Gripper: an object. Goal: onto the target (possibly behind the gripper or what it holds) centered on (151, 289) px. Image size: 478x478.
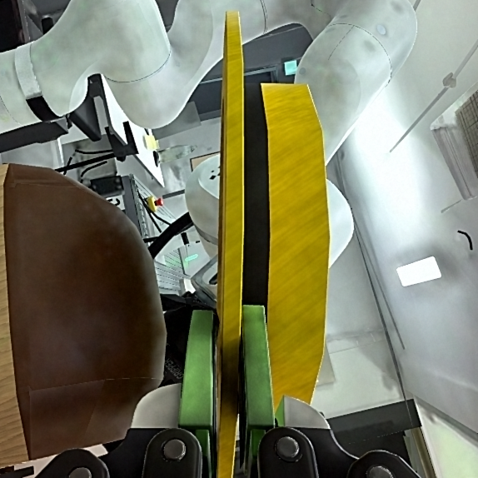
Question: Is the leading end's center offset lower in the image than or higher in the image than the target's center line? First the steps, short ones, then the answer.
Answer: Leading end at [219, 246], target at [151, 289]
Gap along the axis ≈ 39.3 mm
Pushed straight on, it lands at [139, 267]
Its miss has a component of 24.8 px toward the top of the picture
Scale that way ≈ 2.07 px/mm
Offset = 24.8 / 2.07 = 12.0 mm
So: higher
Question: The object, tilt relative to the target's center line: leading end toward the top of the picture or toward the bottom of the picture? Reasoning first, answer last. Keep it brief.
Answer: Leading end at [219, 246]
30 mm back along its center line: [284, 247]
If it were straight, that would be at [282, 229]
The difference has a component of 17.7 px toward the bottom of the picture
At about 2.16 px/mm, that's 17.7 / 2.16 = 8.2 mm
Its rear end leans asin(8.2 / 30) = 16° that way, so its leading end points toward the top of the picture
So: up
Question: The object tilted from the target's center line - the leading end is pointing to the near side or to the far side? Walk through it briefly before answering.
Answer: If it were straight, the object would be seen about 86° from end-on
It's seen about 91° from end-on
Its rear end leans 91 - 86 = 5° to the far side, so its leading end points to the near side
So: near side
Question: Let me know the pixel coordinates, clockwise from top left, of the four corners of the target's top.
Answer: [132, 233], [153, 255], [169, 341], [149, 332]
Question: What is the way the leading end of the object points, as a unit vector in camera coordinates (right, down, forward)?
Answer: [-1.00, -0.02, 0.01]
